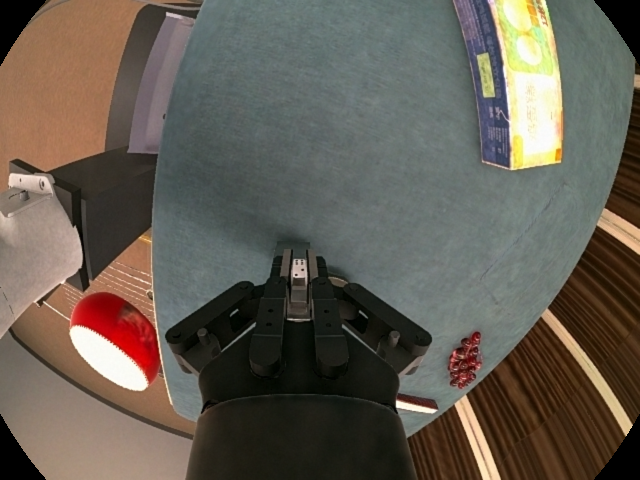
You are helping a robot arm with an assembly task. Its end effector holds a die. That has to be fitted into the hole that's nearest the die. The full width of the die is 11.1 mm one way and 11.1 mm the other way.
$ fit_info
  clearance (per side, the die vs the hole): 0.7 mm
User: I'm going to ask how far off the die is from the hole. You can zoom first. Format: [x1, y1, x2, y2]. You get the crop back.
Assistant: [250, 220, 350, 320]
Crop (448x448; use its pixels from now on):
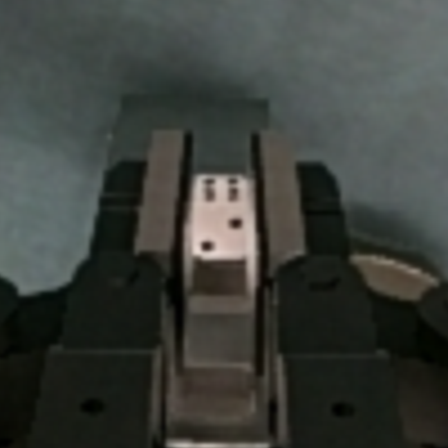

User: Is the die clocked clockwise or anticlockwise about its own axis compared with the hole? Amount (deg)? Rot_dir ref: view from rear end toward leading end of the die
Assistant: Can't tell exactly from this view: probably between 4° clockwise and 24° anticlockwise. I'd look again from closer, or from another side.

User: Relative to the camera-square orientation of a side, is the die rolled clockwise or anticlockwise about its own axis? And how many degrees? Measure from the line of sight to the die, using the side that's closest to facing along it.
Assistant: Hard to tell from this view: somewhere between 15° clockwise and 14° anticlockwise. I'd look again from closer, or from another side.

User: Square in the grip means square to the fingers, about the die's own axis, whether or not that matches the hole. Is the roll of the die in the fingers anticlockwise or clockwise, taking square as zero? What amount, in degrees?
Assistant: Hard to tell from this view: probably between 13° clockwise and 16° anticlockwise. A closer look or another angle would help.

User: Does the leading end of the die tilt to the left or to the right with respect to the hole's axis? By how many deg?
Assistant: 1° right

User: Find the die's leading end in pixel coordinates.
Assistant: [220, 244]

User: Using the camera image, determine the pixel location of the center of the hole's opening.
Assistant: [216, 287]

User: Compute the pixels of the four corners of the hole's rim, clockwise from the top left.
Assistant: [183, 265], [251, 267], [252, 309], [179, 307]

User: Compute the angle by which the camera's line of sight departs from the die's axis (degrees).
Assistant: 56

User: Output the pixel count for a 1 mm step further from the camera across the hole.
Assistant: 3.4

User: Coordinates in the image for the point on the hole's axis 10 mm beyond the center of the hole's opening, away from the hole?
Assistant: [217, 240]

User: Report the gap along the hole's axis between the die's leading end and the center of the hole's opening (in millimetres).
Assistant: 11

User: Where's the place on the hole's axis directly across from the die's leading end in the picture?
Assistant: [218, 235]

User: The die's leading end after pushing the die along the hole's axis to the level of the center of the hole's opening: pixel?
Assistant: [219, 295]

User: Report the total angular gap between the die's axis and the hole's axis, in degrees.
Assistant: 1
